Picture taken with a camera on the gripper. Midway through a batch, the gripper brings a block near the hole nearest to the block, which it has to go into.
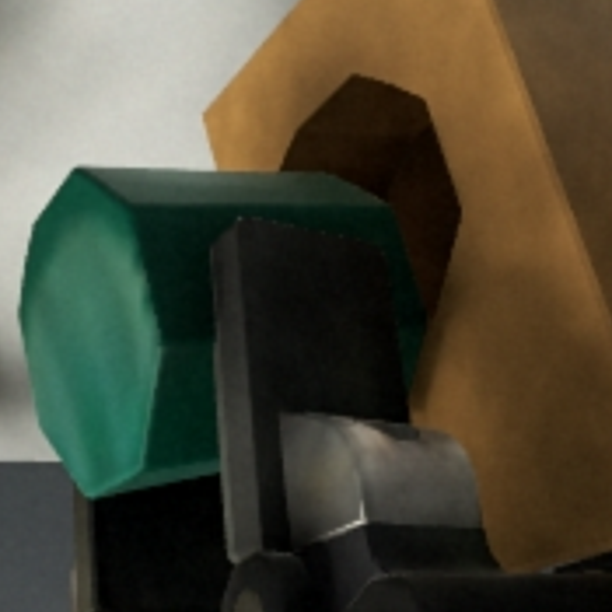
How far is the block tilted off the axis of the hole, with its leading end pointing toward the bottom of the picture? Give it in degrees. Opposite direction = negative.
-1
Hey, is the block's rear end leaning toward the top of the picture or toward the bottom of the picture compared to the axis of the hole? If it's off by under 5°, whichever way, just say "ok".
ok
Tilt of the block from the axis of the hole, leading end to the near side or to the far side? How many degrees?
0°
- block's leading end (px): (333, 316)
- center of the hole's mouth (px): (354, 220)
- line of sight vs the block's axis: 52°
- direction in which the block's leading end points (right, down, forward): [0.82, -0.06, 0.57]
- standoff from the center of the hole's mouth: 3.3 mm
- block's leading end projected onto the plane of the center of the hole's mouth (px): (351, 315)
